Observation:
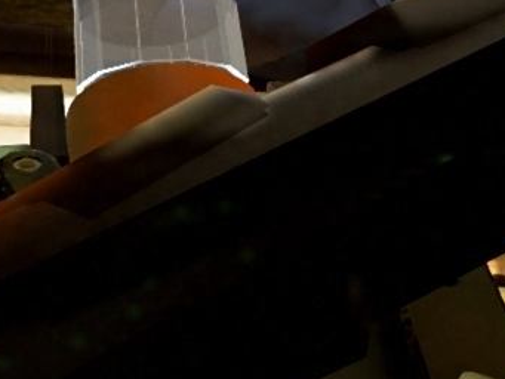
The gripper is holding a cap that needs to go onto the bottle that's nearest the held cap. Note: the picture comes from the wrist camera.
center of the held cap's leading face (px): [160, 114]
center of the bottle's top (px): [160, 91]
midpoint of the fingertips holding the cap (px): [160, 117]
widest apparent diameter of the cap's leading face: 192 px
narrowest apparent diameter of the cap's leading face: 92 px
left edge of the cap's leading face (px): [66, 122]
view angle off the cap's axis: 62 degrees
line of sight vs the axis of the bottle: 70 degrees
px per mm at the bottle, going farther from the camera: 1.4
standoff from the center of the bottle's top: 5.6 mm
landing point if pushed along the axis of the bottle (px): [158, 91]
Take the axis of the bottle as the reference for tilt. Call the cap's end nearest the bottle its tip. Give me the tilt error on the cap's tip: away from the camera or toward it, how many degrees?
Away from the camera, 10°
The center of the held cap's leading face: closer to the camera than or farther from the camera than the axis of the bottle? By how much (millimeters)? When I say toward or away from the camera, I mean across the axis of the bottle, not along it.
0.0 mm
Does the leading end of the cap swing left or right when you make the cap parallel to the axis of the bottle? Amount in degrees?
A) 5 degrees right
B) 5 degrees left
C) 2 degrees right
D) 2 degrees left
C
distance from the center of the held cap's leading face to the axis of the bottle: 0.3 mm
